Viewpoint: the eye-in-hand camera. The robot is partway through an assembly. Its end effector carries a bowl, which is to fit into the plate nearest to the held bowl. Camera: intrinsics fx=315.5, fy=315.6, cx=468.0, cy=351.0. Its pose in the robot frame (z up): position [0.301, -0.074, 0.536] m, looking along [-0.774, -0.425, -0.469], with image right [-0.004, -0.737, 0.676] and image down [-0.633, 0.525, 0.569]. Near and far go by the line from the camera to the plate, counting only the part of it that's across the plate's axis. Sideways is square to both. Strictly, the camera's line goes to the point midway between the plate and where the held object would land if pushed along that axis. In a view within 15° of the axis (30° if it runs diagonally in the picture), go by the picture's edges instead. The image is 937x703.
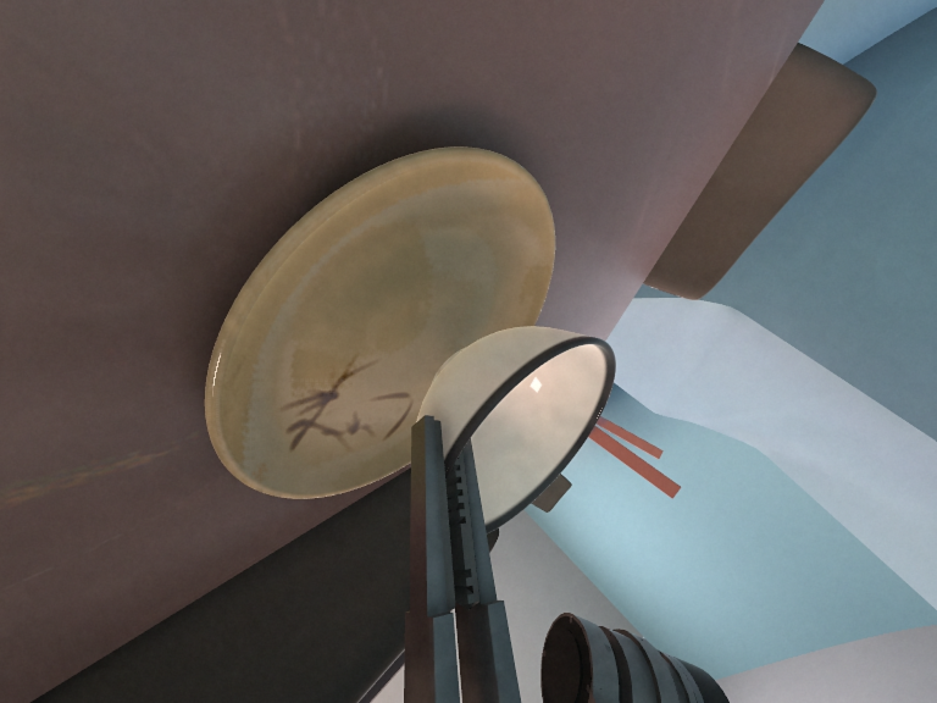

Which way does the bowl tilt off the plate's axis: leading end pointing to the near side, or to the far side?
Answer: Far side
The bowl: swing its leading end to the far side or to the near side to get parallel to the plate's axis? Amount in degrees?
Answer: 12 degrees to the near side
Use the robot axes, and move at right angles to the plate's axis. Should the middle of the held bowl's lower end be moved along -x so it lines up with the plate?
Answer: No
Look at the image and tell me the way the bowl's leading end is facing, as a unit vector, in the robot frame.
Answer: [-0.18, -0.08, -0.98]
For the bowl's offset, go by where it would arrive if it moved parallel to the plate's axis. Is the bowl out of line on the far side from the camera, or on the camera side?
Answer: On the far side from the camera, 18.6 mm.
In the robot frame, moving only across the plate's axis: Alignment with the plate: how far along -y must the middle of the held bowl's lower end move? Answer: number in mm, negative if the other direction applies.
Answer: -8.7
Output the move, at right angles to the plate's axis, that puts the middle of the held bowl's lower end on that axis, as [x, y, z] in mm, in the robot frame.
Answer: [16.5, 8.7, 0.0]
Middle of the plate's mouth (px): (437, 359)
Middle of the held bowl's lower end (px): (463, 380)
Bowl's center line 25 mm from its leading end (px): (491, 405)
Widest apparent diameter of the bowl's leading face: 83 px
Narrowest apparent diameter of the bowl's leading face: 49 px
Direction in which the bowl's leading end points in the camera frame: [-0.60, -0.48, 0.64]
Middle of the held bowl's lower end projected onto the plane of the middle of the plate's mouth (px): (451, 368)
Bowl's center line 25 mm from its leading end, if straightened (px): (494, 407)
